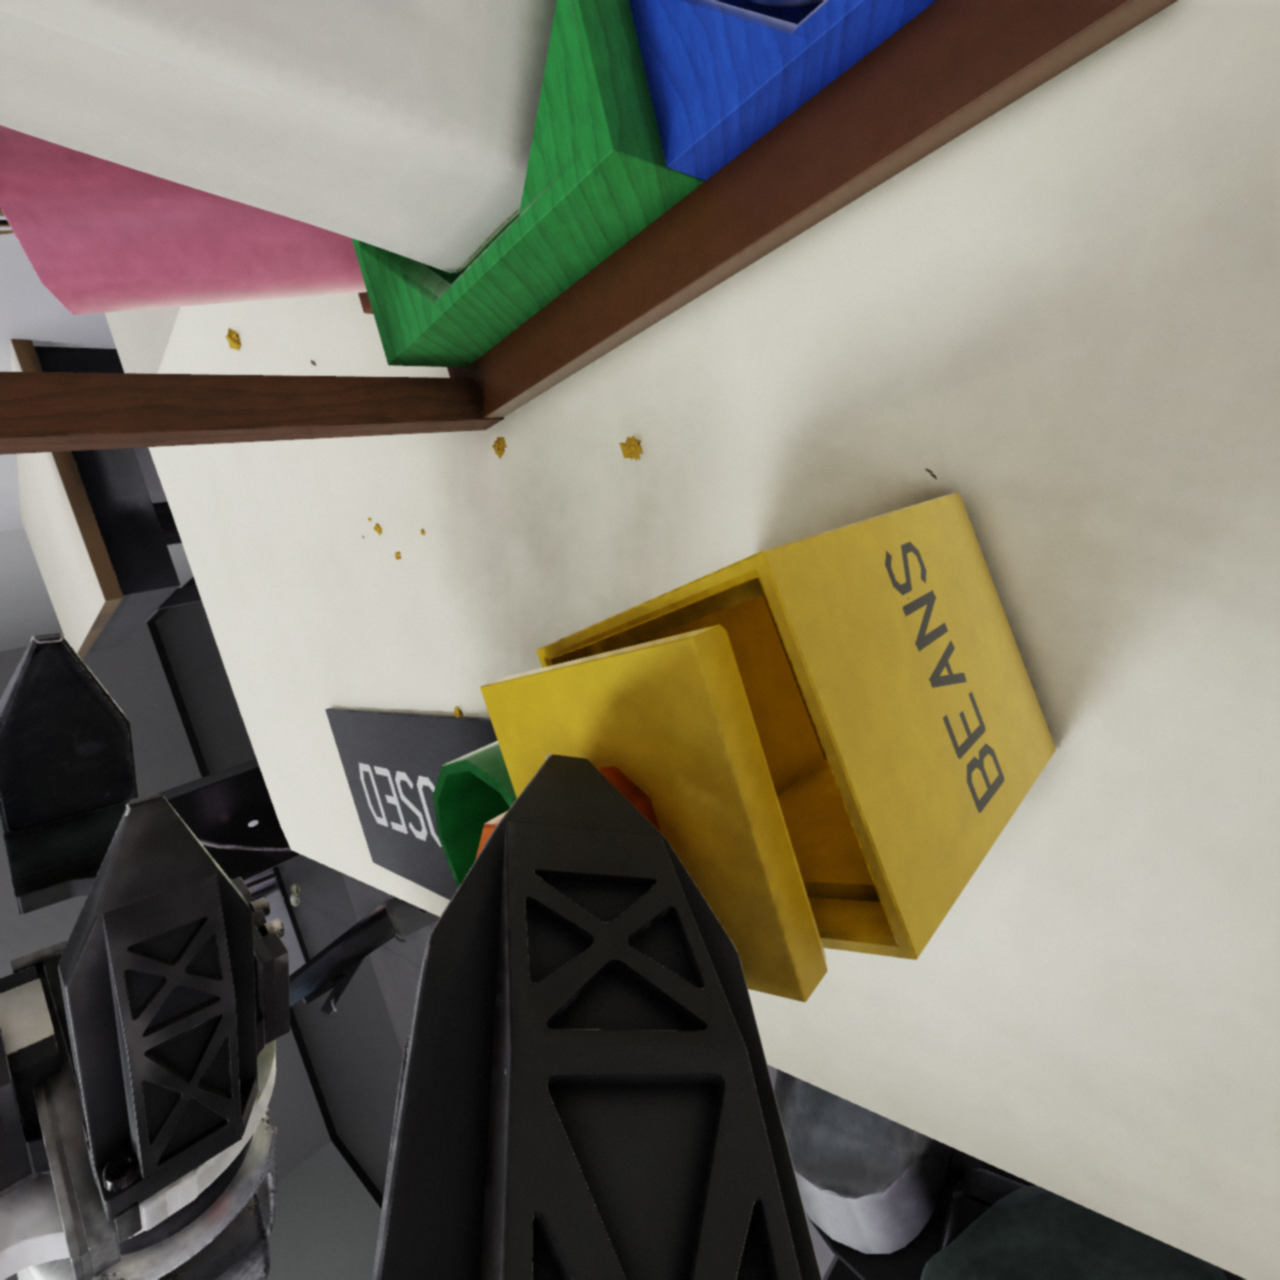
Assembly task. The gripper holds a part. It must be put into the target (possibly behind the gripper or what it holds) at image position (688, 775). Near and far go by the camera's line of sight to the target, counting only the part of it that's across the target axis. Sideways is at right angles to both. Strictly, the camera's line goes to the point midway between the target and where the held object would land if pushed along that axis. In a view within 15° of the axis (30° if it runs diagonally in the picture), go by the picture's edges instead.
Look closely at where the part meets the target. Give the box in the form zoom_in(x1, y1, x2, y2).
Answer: zoom_in(370, 470, 1120, 1220)
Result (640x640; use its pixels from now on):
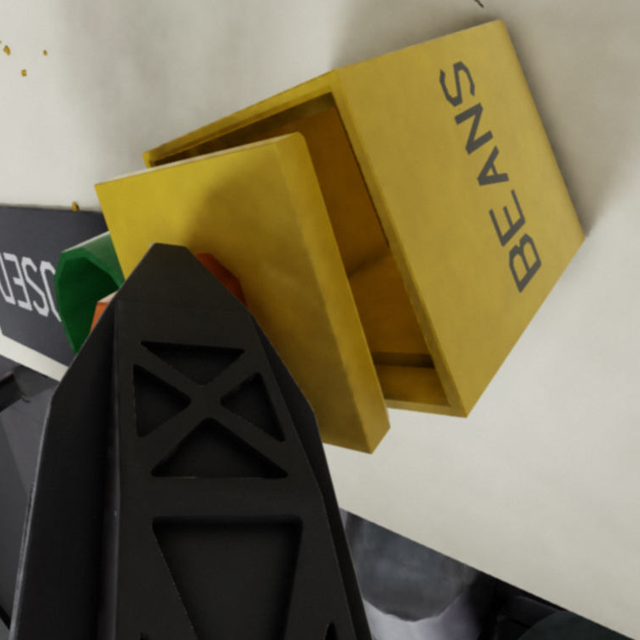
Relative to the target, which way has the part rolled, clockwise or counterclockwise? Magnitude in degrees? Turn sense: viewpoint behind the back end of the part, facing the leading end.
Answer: Clockwise, 5 degrees
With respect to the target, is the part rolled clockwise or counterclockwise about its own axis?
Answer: Clockwise
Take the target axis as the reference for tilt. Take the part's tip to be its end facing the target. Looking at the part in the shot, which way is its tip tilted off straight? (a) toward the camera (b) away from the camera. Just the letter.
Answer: b
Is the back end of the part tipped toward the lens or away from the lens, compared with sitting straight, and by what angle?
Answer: Toward the lens, 3°
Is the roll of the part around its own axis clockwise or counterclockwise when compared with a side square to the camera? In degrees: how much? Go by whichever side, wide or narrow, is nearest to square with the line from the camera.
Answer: Clockwise, 22 degrees
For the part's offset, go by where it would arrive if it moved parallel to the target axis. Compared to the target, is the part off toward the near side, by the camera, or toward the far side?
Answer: Toward the far side, 5 mm.
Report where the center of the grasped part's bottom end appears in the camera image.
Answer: (241, 278)
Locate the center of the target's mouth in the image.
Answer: (271, 260)
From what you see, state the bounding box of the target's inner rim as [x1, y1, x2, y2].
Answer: [149, 87, 448, 404]
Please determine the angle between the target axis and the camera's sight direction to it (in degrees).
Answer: 49 degrees
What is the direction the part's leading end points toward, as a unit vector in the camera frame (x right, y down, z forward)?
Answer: [0.65, -0.25, 0.72]
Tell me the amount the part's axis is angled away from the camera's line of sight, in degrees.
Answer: 49 degrees
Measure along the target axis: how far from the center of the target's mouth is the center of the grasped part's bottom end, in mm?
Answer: 4 mm
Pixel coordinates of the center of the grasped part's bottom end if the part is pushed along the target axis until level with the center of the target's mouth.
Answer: (255, 269)
